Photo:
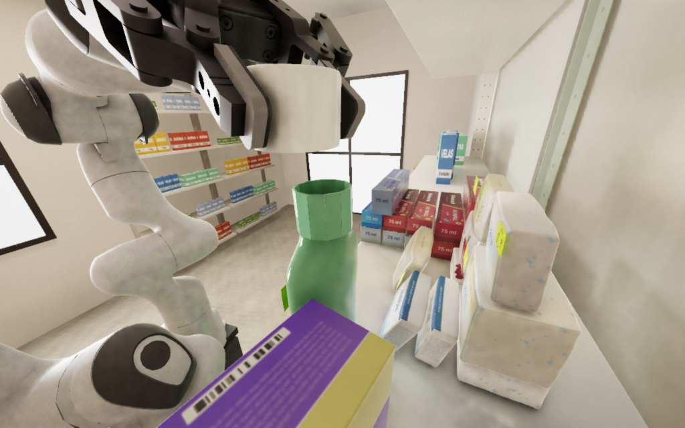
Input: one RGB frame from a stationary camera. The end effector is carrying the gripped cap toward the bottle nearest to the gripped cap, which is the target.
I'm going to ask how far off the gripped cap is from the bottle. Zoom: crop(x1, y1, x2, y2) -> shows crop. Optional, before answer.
crop(130, 20, 410, 300)
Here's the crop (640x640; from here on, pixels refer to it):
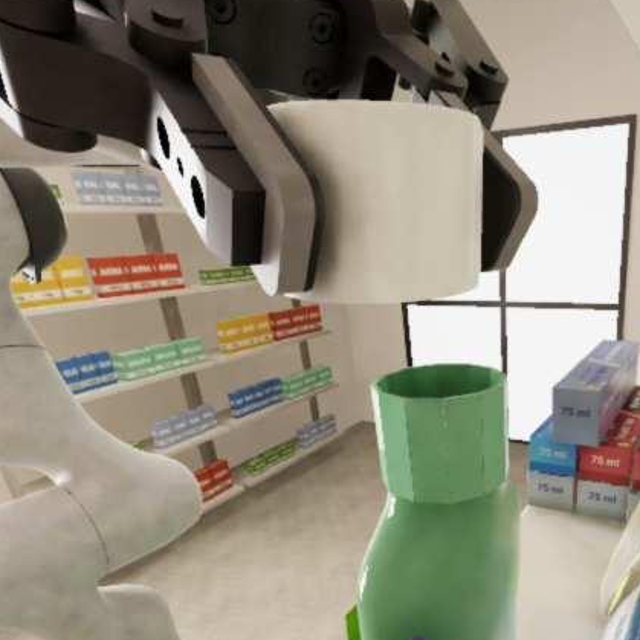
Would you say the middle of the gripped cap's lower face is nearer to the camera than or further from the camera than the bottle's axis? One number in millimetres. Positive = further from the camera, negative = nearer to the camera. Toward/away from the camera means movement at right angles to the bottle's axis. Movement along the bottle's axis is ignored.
-19
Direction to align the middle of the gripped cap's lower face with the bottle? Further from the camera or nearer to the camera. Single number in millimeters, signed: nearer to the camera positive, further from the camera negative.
-19
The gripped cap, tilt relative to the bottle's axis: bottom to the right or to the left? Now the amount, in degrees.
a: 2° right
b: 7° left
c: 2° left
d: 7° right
c
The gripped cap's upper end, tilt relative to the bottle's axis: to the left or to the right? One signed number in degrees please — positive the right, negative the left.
2
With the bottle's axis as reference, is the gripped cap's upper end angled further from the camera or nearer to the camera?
Nearer
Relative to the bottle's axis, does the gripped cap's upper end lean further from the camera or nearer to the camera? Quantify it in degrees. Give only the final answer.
4° nearer
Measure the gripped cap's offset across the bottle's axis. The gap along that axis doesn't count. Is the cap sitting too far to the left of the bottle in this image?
Yes
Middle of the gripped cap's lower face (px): [383, 285]
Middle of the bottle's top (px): [439, 379]
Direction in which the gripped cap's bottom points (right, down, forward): [-0.01, 0.89, 0.45]
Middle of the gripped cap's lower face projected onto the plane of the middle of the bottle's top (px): [396, 403]
